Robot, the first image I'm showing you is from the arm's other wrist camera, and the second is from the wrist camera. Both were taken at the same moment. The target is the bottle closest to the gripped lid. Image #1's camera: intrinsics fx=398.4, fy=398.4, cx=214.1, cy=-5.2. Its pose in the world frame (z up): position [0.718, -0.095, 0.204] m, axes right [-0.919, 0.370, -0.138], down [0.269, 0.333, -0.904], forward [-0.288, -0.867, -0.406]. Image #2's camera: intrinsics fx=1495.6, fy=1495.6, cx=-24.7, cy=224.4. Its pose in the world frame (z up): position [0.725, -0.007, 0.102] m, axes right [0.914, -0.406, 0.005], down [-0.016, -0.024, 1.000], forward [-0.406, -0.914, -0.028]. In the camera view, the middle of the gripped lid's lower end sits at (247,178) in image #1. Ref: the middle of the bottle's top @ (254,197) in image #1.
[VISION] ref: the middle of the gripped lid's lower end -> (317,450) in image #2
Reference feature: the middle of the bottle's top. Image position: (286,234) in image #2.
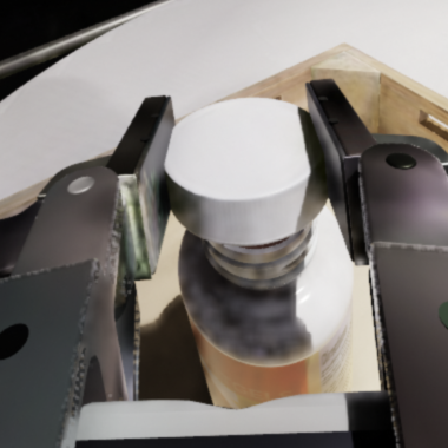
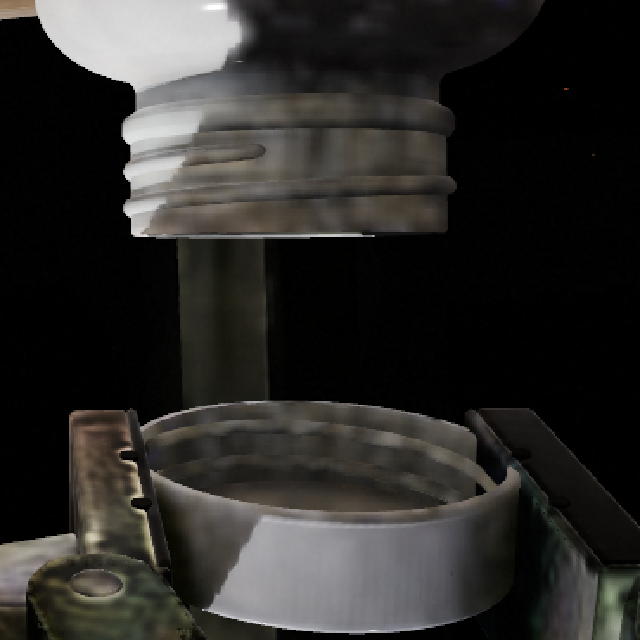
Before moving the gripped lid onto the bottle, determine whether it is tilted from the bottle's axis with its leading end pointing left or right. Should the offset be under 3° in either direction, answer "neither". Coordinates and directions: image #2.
neither
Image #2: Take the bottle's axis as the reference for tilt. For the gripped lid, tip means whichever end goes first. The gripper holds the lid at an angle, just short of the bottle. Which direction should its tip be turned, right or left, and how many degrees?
Left, 2 degrees
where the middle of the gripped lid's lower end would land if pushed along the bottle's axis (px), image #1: (256,238)
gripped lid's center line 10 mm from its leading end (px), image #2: (315,543)
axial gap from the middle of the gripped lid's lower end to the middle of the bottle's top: 23 mm
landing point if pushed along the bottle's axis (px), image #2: (314,232)
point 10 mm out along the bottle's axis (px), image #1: (251,173)
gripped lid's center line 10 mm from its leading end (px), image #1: (242,143)
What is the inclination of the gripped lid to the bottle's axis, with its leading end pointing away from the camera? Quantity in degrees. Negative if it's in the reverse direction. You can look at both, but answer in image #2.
-10
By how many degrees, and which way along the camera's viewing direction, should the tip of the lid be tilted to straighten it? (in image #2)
10° away from the camera
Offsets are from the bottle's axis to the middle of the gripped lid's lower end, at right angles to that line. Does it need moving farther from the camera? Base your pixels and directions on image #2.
Yes.
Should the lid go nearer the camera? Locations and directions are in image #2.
No
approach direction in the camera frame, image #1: [0.14, 0.90, 0.41]
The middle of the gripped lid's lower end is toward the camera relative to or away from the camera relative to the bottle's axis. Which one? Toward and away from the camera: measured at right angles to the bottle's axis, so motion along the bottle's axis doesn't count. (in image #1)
toward
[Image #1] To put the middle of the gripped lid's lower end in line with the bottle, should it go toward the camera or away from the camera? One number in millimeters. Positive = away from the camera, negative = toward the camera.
+13
